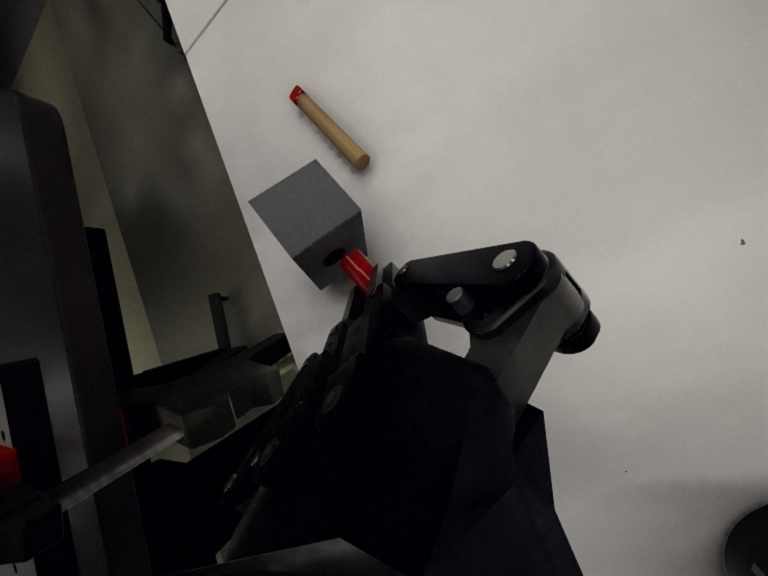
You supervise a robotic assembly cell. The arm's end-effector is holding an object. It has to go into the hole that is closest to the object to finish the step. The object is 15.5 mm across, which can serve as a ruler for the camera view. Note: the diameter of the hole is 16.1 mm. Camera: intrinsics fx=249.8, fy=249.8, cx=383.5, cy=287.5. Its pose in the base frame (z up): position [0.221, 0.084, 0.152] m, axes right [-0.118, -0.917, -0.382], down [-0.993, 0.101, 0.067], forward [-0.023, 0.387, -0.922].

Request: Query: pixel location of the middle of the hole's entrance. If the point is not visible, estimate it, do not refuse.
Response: [334, 257]
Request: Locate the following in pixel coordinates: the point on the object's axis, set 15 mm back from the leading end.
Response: [365, 275]
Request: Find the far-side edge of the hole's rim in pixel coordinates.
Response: [337, 261]
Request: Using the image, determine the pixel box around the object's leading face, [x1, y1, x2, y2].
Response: [339, 249, 359, 266]
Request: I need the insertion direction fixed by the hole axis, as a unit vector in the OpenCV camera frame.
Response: [-0.63, -0.75, 0.21]
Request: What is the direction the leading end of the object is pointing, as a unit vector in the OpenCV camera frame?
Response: [-0.64, -0.75, 0.16]
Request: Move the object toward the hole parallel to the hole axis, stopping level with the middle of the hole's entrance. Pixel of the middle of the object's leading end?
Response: [344, 251]
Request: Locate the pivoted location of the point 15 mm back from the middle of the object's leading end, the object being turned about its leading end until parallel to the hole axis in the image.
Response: [364, 275]
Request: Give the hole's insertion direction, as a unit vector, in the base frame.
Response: [0.81, 0.59, 0.00]
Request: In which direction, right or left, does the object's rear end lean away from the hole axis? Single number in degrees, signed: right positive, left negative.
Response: 1
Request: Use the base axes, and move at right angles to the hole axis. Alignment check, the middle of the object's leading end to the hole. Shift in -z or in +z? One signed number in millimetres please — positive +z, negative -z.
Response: 5
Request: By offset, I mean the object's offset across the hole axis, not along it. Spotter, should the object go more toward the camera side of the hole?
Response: Yes
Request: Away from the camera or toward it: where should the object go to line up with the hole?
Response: Toward it
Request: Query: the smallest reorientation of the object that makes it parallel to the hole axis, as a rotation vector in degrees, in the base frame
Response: [-2, 2, 1]
